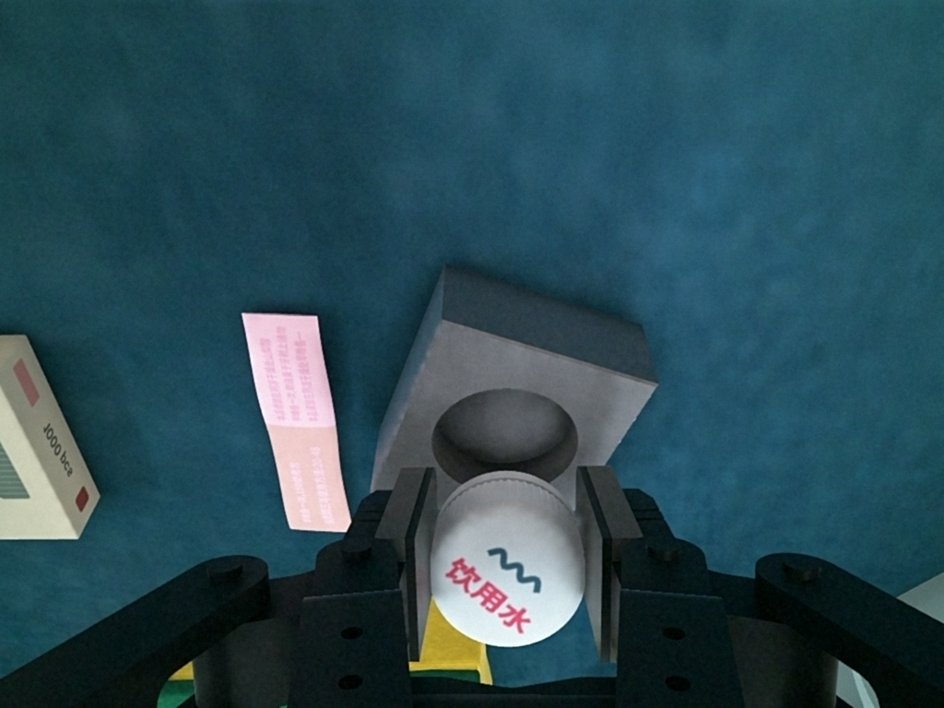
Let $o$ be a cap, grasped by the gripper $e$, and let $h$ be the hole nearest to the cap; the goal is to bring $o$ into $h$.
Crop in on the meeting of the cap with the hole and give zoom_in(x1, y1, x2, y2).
zoom_in(370, 290, 780, 700)
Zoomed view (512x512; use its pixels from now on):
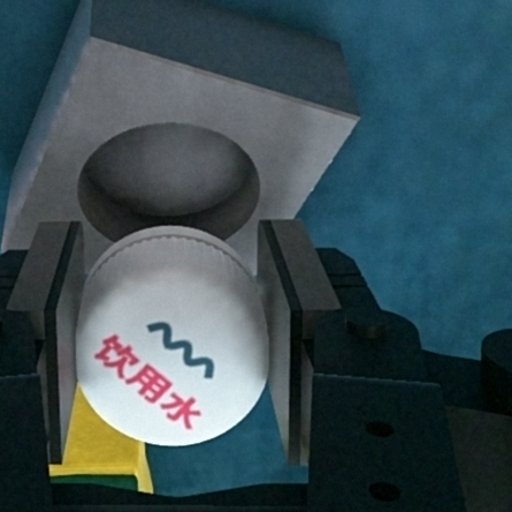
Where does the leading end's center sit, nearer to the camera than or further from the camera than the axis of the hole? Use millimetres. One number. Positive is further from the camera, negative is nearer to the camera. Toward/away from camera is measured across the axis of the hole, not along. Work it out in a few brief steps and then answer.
Leading end at [170, 311], hole at [168, 192]
Gap along the axis ≈ 18.0 mm
Pushed straight in, it lands at [168, 233]
Its miss has a component of 40.5 px further from the camera
Scale that way ≈ 3.93 px/mm
Offset = 40.5 / 3.93 = 10.3 mm
Final answer: 10.3
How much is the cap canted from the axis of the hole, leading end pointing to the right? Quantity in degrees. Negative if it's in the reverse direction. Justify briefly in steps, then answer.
Leading end at [170, 311]
10 mm back along its center line: [171, 340]
If it were straight, that would be at [172, 362]
The difference has a component of 0.5 px to the left
At about 6.28 px/mm, that's 0.5 / 6.28 = 0.1 mm
Its tail end leans asin(0.1 / 10) = 1° that way, so its leading end points to the right
Final answer: 1
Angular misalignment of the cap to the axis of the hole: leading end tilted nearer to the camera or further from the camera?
further
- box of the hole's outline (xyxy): [77, 122, 259, 254]
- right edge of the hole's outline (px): [260, 189]
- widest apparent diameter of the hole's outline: 182 px
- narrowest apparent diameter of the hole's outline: 131 px
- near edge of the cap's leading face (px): [168, 225]
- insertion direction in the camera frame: [0.01, -0.61, 0.79]
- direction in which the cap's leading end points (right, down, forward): [0.04, -0.21, 0.98]
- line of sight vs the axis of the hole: 44 deg
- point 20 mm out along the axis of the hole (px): [171, 280]
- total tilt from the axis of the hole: 26 deg
